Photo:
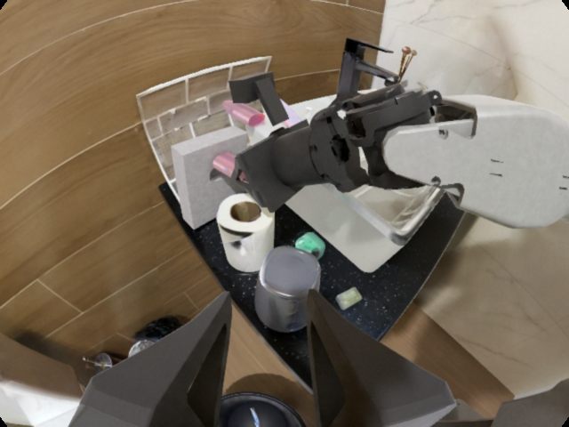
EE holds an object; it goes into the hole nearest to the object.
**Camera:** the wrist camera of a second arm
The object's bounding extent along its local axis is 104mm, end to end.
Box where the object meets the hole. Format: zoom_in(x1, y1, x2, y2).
zoom_in(170, 120, 270, 220)
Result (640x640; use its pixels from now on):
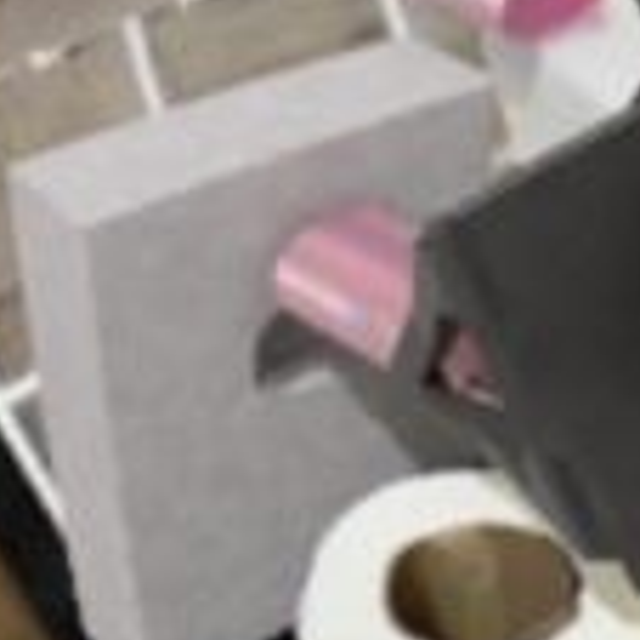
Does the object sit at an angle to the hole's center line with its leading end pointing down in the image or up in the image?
down
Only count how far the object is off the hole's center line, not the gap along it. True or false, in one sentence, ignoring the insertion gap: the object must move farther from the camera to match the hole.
True, it must move farther from the camera.
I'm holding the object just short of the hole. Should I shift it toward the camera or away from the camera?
I should shift it away from the camera.
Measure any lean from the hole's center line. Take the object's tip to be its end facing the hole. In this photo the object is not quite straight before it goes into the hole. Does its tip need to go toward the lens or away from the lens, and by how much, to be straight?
Away from the lens, 4°
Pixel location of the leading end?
(330, 259)
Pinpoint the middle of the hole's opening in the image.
(320, 337)
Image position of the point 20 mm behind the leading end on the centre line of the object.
(388, 292)
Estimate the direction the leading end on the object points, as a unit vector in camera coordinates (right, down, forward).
[-0.79, -0.49, 0.36]
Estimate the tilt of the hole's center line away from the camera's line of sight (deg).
47
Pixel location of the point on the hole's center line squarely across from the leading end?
(328, 343)
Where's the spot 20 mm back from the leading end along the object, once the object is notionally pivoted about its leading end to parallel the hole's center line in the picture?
(382, 294)
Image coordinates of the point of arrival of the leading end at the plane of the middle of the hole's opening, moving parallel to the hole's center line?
(321, 253)
